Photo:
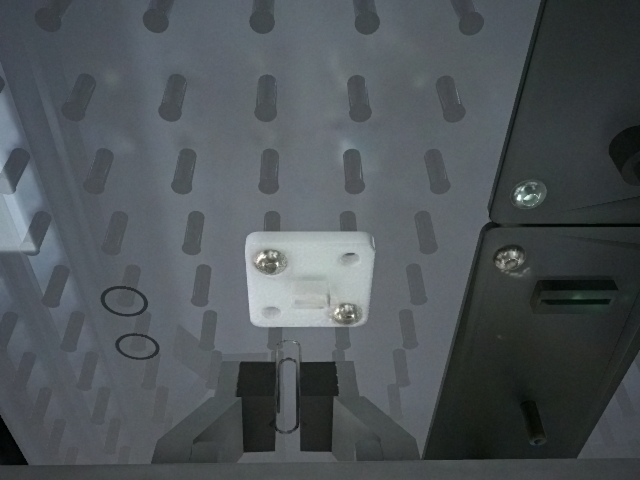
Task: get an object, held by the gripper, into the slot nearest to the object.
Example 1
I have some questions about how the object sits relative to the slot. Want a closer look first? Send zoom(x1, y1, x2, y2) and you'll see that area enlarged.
zoom(190, 270, 370, 450)
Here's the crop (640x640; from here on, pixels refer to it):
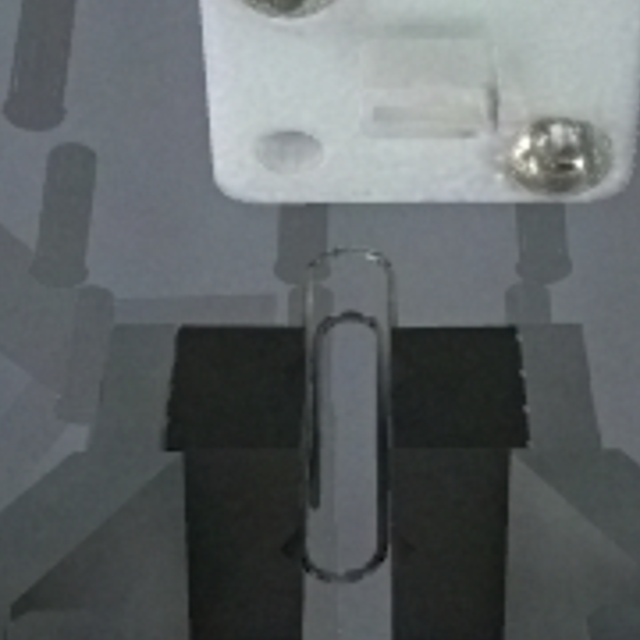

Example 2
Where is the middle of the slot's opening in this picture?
[429, 115]

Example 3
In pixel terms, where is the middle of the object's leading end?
[350, 247]

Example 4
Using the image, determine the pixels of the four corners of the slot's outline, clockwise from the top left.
[374, 106], [483, 106], [483, 123], [374, 123]

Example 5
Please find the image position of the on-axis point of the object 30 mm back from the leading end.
[348, 531]

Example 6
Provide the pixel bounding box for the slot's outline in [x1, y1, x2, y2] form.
[374, 106, 483, 123]

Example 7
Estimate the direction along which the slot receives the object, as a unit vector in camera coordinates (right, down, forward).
[-0.03, -0.69, 0.72]

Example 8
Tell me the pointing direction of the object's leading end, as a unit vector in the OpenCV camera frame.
[-0.04, -0.56, 0.82]

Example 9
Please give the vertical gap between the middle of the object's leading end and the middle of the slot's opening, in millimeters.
16.3 mm

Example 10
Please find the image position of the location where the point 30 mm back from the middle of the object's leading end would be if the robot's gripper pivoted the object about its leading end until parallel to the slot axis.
[347, 571]

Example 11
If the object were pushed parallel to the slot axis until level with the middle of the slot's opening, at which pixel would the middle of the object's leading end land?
[351, 99]

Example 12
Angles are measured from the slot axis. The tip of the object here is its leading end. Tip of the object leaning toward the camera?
No

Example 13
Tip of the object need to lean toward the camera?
Yes

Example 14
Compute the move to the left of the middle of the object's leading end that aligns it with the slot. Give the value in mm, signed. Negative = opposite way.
-6.9

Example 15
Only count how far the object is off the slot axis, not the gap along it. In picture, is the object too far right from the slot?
No

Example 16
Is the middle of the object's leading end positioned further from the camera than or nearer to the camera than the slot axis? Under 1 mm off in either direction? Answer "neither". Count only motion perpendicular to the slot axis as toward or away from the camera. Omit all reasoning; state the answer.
nearer

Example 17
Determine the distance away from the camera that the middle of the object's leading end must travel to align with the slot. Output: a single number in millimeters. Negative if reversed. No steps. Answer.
2.2

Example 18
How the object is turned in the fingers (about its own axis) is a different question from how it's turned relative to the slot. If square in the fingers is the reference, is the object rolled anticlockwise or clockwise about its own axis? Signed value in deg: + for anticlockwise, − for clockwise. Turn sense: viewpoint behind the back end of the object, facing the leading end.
1

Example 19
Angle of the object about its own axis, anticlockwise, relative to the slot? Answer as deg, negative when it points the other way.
0
